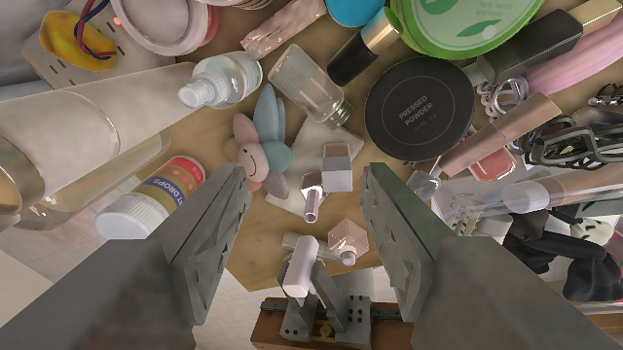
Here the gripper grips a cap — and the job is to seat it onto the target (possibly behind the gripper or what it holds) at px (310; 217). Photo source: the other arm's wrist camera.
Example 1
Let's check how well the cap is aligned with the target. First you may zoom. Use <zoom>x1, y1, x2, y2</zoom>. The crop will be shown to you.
<zoom>250, 170, 370, 290</zoom>
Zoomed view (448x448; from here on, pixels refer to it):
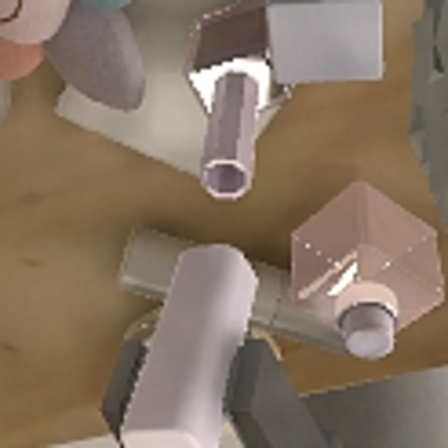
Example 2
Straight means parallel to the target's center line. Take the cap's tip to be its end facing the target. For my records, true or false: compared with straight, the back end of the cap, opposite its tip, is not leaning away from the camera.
False
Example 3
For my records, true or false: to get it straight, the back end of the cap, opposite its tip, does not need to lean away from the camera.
True
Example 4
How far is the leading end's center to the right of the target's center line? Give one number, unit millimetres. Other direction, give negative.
1.1
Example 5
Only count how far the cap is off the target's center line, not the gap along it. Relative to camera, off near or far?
Near
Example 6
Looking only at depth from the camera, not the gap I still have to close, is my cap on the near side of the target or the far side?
It's on the near side.
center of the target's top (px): [225, 179]
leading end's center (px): [218, 269]
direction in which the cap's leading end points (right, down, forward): [0.22, -0.56, 0.80]
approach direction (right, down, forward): [0.09, -0.53, 0.84]
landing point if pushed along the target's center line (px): [231, 164]
